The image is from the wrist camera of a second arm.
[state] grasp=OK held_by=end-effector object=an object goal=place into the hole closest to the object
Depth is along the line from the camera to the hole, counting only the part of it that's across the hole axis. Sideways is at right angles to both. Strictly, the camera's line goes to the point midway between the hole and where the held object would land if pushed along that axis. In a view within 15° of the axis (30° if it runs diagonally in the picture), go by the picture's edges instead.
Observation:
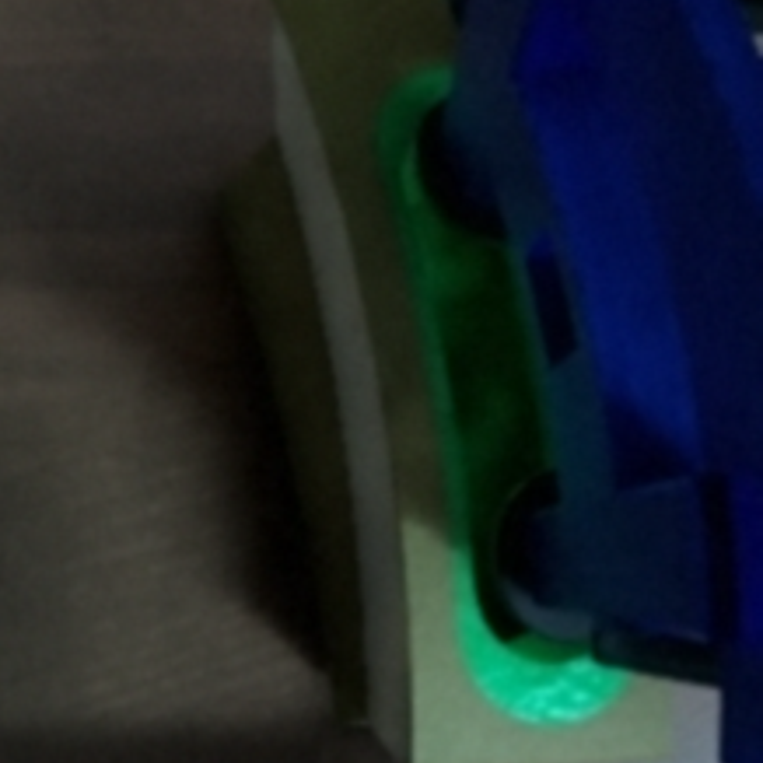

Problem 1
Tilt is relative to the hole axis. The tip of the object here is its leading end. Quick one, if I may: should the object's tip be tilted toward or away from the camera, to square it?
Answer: Toward

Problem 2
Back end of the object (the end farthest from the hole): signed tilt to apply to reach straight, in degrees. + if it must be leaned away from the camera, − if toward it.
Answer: 2°

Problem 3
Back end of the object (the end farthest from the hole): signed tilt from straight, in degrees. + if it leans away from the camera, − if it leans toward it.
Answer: -2°

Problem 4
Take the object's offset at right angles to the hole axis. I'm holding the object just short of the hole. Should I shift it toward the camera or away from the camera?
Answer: I should shift it toward the camera.

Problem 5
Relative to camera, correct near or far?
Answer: Near

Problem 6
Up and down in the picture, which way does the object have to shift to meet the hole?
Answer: Down
